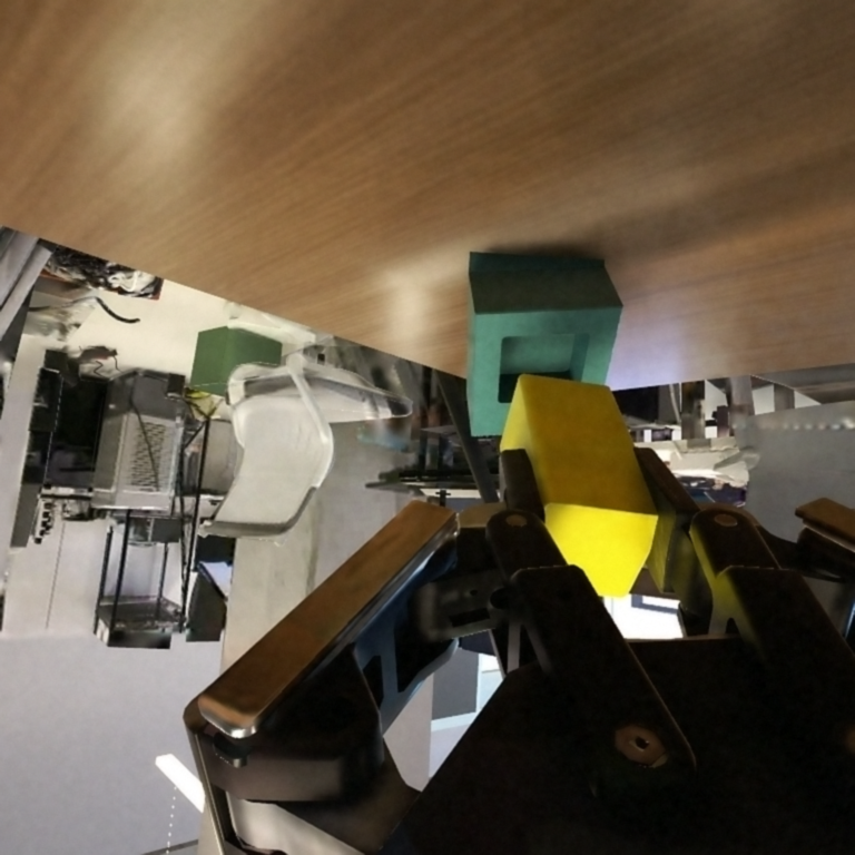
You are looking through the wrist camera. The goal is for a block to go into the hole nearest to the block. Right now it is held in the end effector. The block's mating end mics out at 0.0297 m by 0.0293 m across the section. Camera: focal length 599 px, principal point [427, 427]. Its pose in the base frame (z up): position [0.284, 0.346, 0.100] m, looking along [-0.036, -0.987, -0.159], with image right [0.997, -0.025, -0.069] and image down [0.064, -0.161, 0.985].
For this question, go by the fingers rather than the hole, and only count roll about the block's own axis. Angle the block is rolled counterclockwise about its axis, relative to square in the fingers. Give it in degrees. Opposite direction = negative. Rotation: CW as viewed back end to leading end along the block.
-10

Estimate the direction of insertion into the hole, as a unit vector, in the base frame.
[-0.10, -0.59, -0.80]

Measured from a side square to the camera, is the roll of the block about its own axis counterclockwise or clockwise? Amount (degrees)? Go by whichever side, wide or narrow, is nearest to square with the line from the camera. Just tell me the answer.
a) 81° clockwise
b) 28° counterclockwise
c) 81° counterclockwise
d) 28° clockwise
d

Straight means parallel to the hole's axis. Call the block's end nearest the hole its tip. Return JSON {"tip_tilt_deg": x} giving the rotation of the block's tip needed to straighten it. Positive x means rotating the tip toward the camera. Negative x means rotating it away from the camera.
{"tip_tilt_deg": 10}

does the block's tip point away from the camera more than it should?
yes

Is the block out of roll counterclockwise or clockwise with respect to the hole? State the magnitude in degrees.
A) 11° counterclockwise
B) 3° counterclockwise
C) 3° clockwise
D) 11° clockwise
D

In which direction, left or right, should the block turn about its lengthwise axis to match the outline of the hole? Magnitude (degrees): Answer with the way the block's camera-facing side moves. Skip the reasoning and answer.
Left, 11°

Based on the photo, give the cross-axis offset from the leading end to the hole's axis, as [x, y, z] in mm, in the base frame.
[2.1, -3.7, 2.5]

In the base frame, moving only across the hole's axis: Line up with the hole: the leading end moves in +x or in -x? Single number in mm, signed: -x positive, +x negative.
-2

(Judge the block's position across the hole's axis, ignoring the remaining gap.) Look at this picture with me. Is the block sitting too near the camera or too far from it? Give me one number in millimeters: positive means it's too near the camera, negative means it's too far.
+5 mm

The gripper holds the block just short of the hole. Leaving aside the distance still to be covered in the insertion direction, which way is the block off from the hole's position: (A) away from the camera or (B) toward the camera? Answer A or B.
B

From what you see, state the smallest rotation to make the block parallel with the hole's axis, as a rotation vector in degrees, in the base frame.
[9, 2, -3]

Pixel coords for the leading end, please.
[552, 418]

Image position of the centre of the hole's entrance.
[541, 369]

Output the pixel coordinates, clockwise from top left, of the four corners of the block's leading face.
[519, 372], [611, 385], [583, 459], [498, 448]

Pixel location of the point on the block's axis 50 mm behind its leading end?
[582, 527]

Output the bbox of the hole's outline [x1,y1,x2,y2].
[497, 332, 590, 403]

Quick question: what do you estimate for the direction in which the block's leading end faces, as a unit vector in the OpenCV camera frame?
[0.02, -0.57, 0.82]

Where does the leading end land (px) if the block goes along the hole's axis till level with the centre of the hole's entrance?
[537, 360]

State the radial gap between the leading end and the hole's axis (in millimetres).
5 mm
